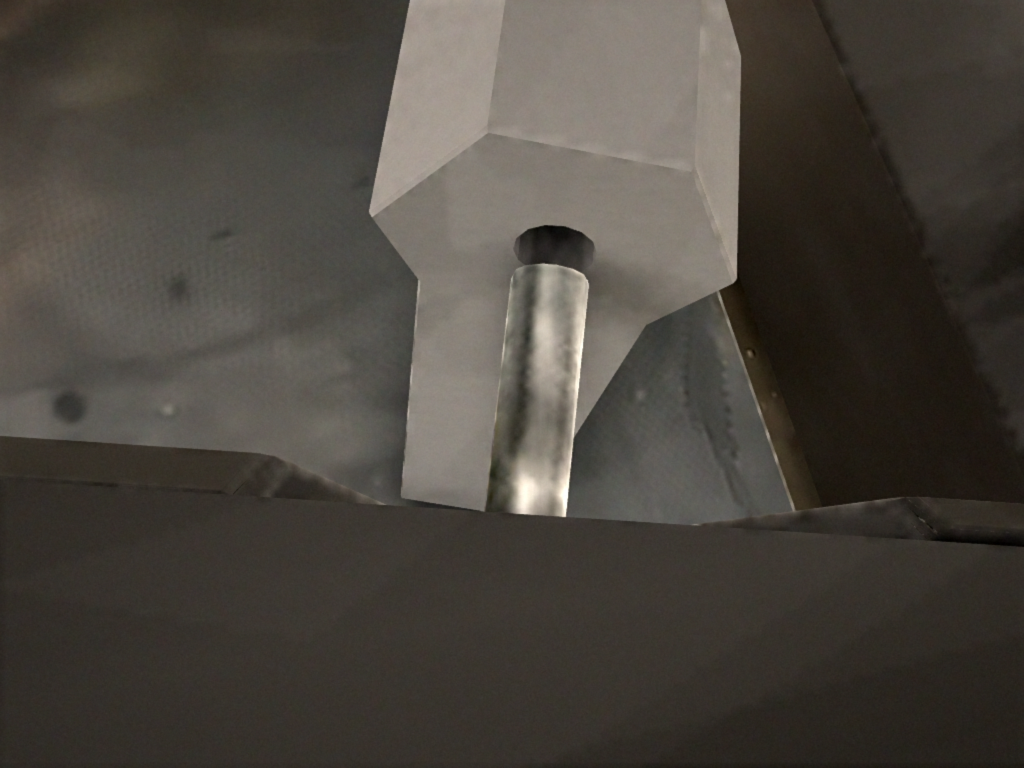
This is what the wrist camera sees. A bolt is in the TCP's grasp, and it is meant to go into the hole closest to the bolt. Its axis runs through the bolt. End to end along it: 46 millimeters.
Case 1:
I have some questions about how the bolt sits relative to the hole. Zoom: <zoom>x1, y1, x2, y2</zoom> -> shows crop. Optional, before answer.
<zoom>220, 70, 720, 570</zoom>
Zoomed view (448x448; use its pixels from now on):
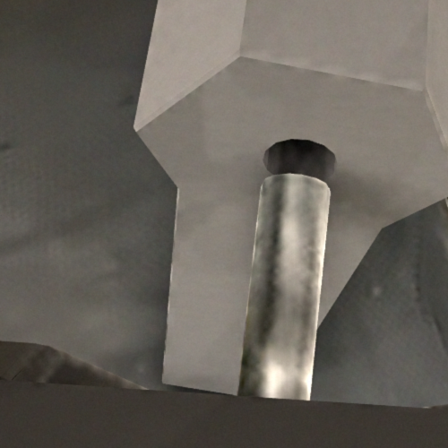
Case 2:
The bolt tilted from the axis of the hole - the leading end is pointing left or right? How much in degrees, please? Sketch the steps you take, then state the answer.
Leading end at x=296, y=183
20 mm back along its center line: x=277, y=355
If it were straight, that would be at x=279, y=341
The difference has a component of 0.2 px left
At about 9.29 px/mm, that's 0.2 / 9.29 = 0.0 mm
Its rear end leans asin(0.0 / 20) = 0° that way
So: 0 deg
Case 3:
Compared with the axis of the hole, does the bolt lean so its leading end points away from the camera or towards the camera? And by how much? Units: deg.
Towards, 14 deg
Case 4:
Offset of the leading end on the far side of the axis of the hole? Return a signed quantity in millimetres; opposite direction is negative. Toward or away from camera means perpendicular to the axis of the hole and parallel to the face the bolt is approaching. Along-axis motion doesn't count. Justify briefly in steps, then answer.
Leading end at x=296, y=183, hole at x=300, y=162
Gap along the axis ≈ 2.5 mm
Pushed straight in, it lands at x=298, y=165
Its miss has a component of 3.9 px away from the camera
Scale that way ≈ 4.93 px/mm
Offset = 3.9 / 4.93 = 0.8 mm
So: 0.8
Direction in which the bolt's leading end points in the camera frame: [0.11, -0.96, 0.25]
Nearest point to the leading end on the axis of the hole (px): x=298, y=180
